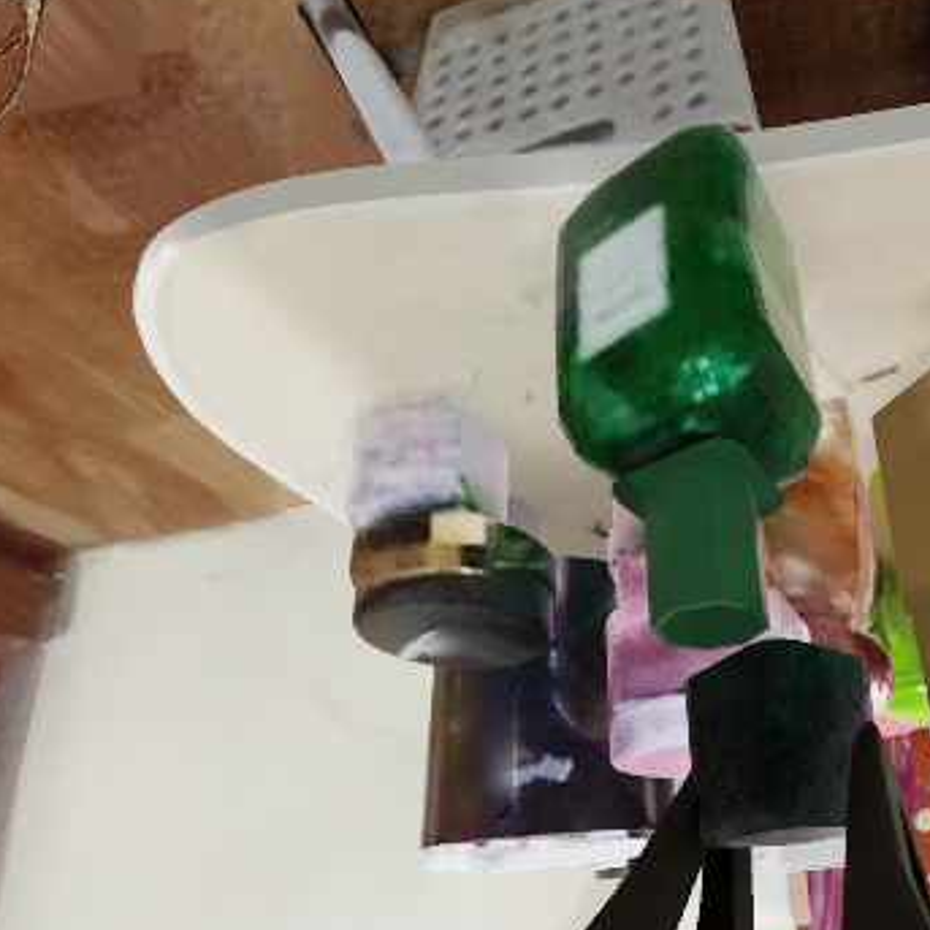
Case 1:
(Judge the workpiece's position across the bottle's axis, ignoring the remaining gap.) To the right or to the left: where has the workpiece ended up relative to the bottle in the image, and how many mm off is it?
To the right, 12 mm
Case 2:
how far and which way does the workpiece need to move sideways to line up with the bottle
12 mm left
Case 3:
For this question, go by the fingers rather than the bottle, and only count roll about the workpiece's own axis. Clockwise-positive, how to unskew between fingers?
+27°
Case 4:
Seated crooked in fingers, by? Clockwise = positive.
-27°
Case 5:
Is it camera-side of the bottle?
No.
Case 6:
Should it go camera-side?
Yes.
